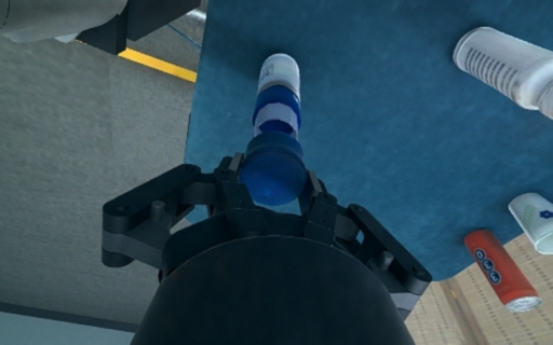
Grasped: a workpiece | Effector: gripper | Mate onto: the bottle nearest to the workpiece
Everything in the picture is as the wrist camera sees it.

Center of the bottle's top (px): [275, 138]
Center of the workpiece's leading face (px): [274, 157]
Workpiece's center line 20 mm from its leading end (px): [273, 171]
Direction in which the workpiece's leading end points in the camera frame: [0.03, -0.54, 0.84]
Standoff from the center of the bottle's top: 23.7 mm
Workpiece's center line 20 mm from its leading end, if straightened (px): [273, 173]
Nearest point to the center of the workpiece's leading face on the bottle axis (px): [274, 154]
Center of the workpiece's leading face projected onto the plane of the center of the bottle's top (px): [275, 141]
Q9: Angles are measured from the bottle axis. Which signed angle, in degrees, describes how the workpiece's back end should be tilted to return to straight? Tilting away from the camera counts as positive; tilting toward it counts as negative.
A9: +6°
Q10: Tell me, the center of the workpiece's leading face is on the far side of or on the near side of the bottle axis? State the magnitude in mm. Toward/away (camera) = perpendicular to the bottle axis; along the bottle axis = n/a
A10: 3.1 mm to the far side
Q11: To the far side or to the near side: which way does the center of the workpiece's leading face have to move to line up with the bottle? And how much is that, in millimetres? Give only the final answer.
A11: 3.1 mm to the near side
